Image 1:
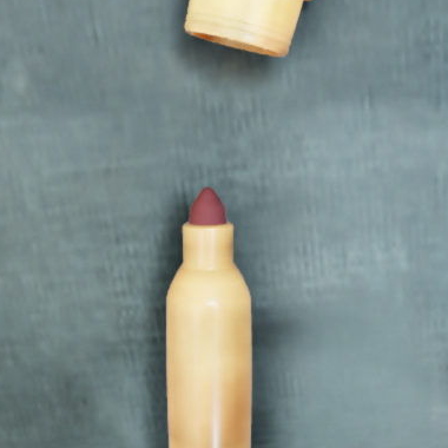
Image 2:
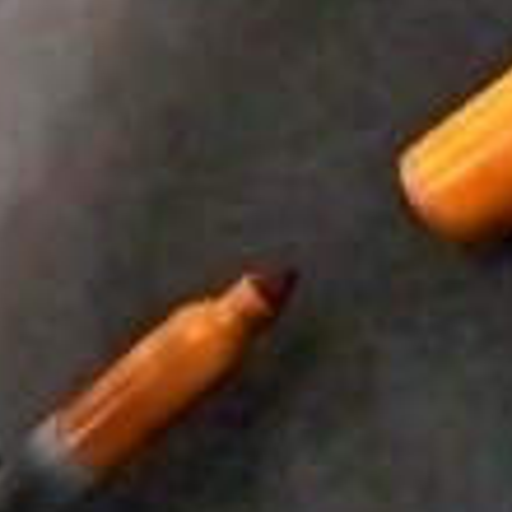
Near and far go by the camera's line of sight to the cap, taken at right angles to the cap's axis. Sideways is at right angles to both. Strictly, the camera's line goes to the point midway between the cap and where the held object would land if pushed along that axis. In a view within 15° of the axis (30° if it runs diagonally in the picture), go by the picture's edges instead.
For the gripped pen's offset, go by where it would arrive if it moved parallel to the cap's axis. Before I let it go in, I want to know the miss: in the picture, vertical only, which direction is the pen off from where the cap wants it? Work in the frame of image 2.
Up
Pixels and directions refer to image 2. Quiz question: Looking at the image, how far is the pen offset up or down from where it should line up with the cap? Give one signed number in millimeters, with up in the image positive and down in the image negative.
+3 mm
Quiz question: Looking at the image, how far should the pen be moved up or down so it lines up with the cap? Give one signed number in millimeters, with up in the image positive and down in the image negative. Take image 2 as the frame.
-3 mm
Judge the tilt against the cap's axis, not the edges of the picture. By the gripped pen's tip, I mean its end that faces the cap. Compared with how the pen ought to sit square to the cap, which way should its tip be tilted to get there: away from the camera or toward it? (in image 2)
Toward it
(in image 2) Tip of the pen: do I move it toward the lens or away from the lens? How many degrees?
Toward the lens, 14°
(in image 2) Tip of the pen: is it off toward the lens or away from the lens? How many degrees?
Away from the lens, 14°
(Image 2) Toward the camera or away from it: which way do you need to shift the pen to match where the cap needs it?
Away
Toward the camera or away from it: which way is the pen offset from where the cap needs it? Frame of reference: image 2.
Toward
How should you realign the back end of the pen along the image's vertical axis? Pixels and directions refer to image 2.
Tilt it up
